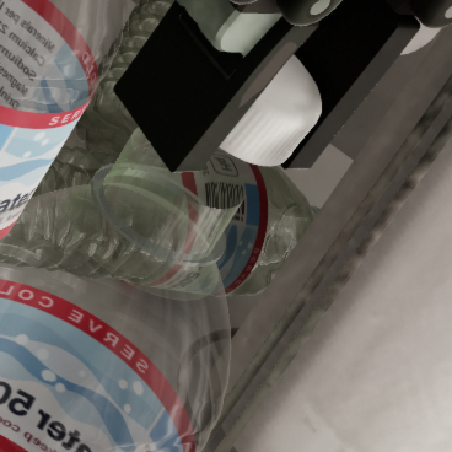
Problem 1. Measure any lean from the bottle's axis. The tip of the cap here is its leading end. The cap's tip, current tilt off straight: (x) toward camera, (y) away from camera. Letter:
y

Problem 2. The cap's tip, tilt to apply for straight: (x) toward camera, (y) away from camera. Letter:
x

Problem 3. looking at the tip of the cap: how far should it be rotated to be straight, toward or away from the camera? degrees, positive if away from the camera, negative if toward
-1.5°

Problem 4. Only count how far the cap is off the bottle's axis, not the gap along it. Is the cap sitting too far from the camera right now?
Yes

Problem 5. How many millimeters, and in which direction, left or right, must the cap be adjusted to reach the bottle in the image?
1.2 mm, left

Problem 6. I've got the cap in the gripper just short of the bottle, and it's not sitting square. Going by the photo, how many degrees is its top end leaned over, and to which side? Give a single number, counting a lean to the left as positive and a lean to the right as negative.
-6.8°

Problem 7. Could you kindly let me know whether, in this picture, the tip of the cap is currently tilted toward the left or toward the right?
The tip is tilted toward the left.

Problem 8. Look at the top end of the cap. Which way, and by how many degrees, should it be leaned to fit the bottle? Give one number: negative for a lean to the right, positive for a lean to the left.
+6.8°
